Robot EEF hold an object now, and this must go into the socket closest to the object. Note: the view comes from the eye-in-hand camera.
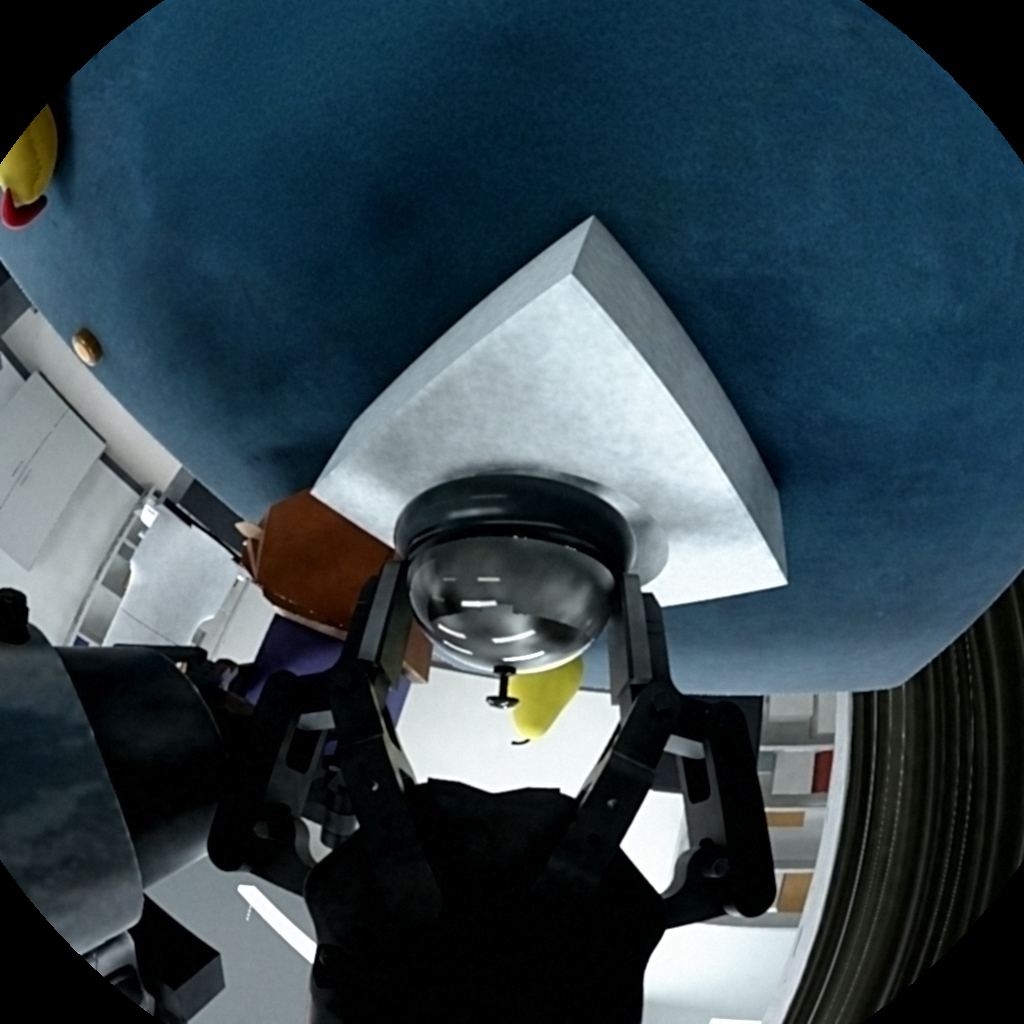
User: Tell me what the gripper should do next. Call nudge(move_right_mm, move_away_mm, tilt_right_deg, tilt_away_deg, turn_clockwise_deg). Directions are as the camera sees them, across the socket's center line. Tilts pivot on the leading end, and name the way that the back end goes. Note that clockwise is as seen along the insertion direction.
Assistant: nudge(12.2, 4.7, -11, 2, 0)
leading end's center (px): (513, 550)
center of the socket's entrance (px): (551, 545)
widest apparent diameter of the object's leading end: 240 px
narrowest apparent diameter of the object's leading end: 123 px
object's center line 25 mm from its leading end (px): (508, 619)
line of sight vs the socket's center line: 61°
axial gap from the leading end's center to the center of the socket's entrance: 8 mm
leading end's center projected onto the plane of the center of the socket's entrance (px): (519, 530)
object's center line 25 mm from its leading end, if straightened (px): (494, 617)
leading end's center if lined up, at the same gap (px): (546, 565)
